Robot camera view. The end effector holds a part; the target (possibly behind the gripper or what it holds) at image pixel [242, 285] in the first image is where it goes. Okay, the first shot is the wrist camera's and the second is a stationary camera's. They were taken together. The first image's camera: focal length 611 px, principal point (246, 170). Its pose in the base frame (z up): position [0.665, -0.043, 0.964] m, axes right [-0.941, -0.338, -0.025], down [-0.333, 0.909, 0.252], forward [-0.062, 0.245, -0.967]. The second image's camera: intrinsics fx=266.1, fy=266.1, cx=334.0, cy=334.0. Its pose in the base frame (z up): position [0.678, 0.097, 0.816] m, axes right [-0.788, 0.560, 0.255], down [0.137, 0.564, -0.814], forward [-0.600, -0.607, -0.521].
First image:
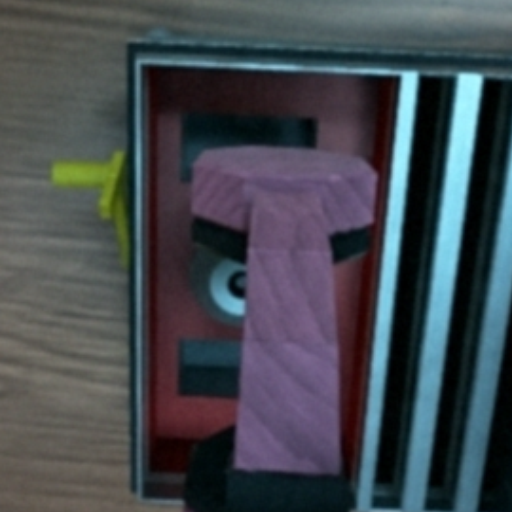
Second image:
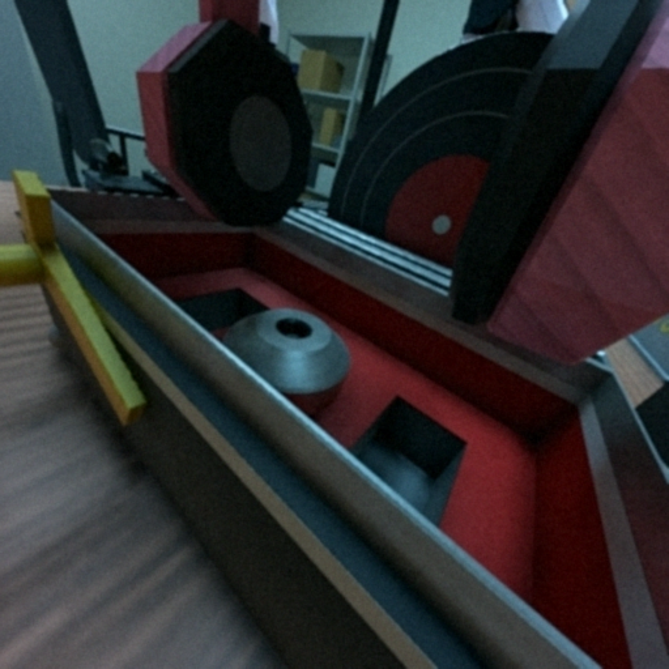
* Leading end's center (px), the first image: (272, 322)
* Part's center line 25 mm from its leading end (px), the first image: (272, 362)
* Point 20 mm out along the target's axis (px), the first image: (240, 313)
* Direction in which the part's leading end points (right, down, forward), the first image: [0.03, -0.17, 0.98]
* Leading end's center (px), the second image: (337, 258)
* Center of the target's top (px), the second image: (294, 328)
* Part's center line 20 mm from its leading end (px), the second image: (354, 174)
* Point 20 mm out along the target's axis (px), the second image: (308, 261)
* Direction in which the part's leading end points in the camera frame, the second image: [-0.19, 0.85, 0.50]
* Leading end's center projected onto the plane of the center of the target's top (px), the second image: (320, 322)
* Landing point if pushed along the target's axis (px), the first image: (271, 292)

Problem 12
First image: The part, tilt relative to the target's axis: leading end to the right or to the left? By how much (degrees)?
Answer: 1° right

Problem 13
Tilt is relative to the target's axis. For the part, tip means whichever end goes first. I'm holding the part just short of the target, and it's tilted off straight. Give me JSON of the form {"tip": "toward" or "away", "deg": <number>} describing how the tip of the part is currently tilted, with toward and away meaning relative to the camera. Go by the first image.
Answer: {"tip": "away", "deg": 5}

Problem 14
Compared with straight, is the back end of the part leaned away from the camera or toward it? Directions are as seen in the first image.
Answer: Toward the camera

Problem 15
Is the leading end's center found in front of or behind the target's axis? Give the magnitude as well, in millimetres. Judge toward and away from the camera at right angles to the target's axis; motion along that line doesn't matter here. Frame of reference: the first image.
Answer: 2 mm behind

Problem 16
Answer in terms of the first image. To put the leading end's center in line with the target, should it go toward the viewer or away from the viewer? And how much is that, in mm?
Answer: 2 mm toward

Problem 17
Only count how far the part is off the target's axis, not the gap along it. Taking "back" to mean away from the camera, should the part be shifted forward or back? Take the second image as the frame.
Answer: forward

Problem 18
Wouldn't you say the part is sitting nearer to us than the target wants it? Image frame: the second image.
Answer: No
